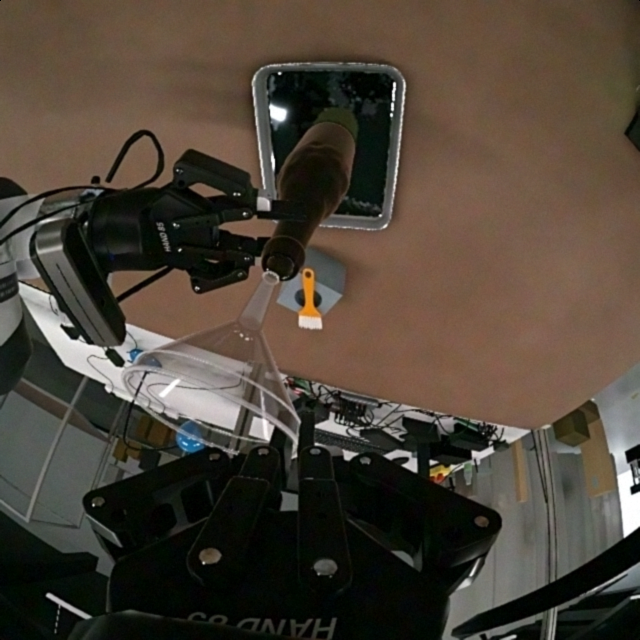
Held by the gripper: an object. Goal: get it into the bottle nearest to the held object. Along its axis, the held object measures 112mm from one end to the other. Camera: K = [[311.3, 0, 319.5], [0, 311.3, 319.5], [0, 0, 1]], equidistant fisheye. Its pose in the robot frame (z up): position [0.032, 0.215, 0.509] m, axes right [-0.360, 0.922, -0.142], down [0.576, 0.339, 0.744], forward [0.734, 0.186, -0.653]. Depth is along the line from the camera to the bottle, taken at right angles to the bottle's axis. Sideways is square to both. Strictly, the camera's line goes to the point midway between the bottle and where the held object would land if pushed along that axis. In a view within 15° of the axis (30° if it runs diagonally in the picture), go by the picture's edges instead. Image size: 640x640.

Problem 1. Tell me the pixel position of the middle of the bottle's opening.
(279, 267)
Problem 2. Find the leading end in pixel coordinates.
(271, 277)
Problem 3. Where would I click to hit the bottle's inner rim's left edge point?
(266, 262)
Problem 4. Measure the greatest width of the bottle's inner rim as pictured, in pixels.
27
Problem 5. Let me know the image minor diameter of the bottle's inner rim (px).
20
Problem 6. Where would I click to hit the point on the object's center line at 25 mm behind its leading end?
(259, 302)
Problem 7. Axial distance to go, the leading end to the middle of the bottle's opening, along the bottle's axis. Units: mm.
13 mm
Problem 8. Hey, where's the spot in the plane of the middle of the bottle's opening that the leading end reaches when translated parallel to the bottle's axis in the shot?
(275, 266)
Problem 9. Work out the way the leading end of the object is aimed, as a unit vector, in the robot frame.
[-0.03, 0.06, -1.00]
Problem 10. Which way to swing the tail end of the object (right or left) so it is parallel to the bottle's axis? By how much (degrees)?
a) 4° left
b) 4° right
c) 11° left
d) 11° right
b
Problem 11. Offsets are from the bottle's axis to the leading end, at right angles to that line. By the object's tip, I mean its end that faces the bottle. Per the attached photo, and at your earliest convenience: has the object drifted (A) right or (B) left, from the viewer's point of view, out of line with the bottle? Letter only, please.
B
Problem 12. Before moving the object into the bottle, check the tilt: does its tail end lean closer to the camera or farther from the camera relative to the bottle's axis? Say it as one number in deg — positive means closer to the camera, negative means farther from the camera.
-2
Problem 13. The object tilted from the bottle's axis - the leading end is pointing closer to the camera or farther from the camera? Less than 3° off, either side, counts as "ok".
ok
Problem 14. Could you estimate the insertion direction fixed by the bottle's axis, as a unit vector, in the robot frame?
[0.00, 0.00, -1.00]
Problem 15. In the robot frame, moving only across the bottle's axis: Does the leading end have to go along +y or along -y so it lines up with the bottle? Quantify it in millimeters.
3 mm +y
